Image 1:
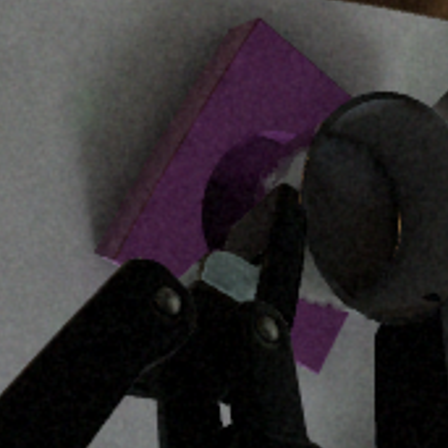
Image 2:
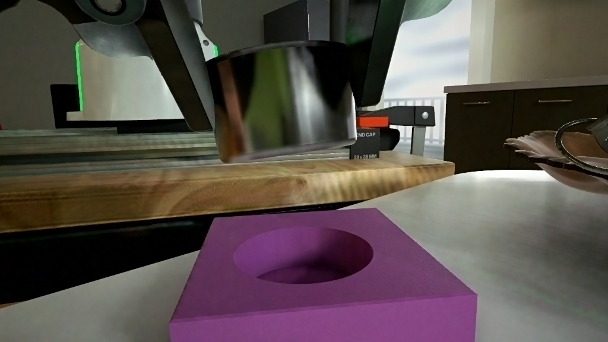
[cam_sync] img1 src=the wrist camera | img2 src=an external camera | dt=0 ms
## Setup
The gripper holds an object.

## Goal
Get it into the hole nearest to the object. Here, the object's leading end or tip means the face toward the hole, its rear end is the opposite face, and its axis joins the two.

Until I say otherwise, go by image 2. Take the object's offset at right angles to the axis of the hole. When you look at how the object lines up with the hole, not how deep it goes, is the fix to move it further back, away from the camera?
Yes
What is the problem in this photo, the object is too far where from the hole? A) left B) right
A
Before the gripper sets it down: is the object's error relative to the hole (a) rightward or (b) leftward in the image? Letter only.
b
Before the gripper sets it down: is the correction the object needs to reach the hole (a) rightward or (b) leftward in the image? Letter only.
a
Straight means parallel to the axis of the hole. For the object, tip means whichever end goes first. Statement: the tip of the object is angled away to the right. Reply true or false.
true
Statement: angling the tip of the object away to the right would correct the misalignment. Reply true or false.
false
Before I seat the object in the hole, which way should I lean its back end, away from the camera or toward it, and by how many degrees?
Toward the camera, by 6 degrees.
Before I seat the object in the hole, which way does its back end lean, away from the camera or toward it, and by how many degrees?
Away from the camera, by 6 degrees.
